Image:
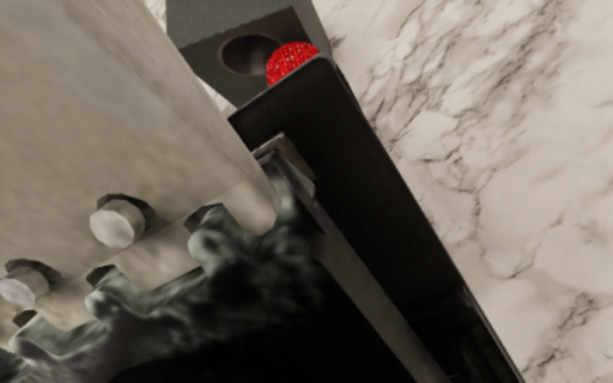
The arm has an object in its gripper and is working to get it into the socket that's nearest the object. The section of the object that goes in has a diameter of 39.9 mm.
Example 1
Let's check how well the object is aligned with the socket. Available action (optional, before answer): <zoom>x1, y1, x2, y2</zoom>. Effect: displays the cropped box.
<zoom>150, 0, 370, 220</zoom>
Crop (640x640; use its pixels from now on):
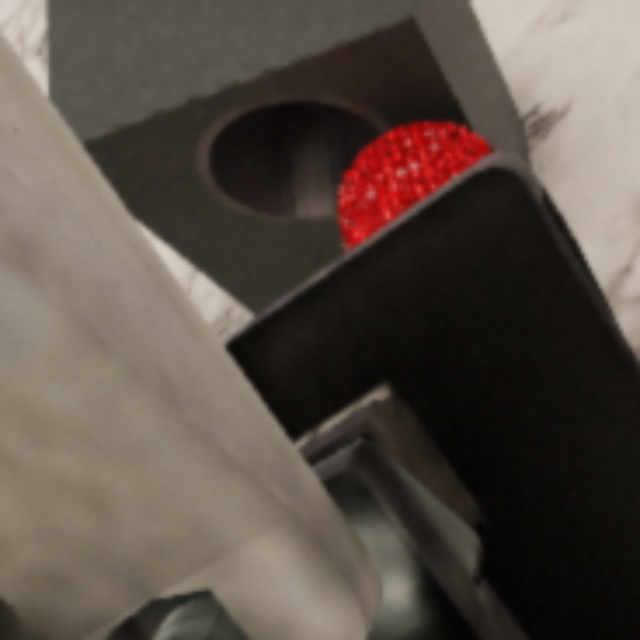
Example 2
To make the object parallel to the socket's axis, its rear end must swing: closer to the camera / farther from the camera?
Farther
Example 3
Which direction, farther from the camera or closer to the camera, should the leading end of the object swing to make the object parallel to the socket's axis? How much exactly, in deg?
Closer, 18°
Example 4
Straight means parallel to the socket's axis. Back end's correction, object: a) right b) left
b
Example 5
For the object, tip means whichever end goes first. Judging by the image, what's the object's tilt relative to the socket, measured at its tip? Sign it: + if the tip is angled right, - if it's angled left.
-5°
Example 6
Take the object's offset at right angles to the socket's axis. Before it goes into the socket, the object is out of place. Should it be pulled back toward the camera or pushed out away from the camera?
Pushed out
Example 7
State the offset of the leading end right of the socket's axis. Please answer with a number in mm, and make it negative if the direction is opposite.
+26.7
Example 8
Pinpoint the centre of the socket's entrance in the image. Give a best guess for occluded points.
(301, 164)
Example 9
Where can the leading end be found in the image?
(420, 192)
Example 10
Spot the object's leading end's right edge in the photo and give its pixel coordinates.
(501, 180)
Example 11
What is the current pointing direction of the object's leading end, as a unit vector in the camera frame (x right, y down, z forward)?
[-0.20, -0.83, 0.51]
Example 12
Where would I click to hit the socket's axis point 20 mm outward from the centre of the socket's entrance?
(308, 240)
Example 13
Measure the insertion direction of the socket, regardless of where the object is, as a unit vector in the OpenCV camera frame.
[-0.12, -0.96, 0.24]
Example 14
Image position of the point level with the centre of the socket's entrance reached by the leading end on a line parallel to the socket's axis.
(414, 148)
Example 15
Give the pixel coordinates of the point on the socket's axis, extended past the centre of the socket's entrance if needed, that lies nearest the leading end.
(305, 209)
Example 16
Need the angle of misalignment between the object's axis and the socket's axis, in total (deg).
18°
